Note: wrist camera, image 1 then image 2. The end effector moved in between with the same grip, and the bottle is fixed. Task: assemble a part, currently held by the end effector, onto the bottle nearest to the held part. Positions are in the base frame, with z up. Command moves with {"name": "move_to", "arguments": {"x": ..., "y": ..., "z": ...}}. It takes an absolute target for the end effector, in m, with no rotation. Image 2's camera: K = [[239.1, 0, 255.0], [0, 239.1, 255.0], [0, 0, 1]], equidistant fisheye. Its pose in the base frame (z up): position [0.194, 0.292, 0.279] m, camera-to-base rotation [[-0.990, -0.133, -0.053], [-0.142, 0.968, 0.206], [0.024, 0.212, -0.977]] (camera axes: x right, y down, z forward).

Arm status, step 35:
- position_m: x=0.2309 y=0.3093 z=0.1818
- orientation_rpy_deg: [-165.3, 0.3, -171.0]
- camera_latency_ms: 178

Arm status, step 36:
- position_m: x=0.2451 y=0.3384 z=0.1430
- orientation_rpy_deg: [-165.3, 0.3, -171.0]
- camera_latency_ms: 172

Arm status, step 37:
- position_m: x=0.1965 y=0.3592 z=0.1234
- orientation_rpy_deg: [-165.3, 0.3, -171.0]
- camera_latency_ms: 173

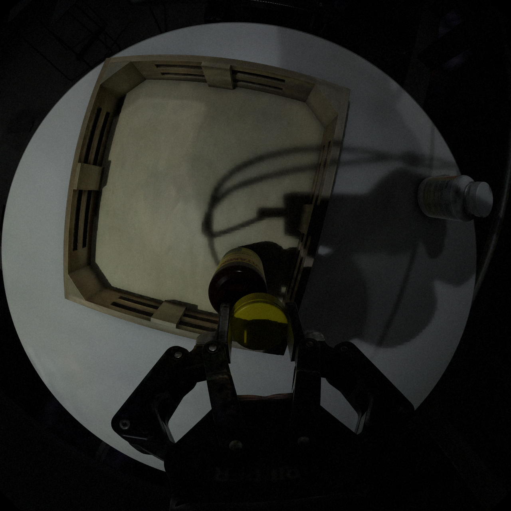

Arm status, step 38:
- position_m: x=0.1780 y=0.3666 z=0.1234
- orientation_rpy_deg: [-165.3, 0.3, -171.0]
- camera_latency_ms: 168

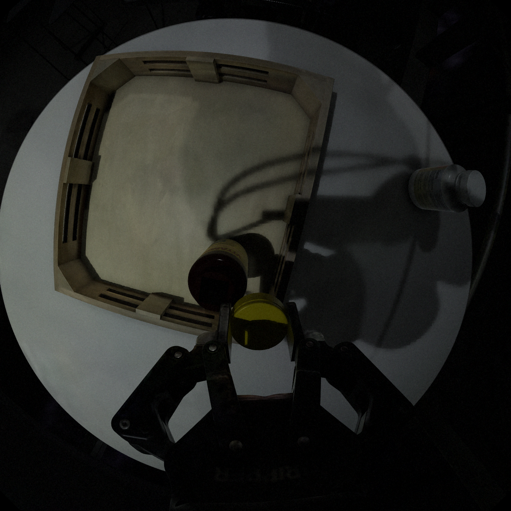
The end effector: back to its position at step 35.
{"name": "move_to", "arguments": {"x": 0.2309, "y": 0.3093, "z": 0.1818}}

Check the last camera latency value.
168 ms

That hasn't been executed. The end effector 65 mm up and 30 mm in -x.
{"name": "move_to", "arguments": {"x": 0.1480, "y": 0.3666, "z": 0.1884}}
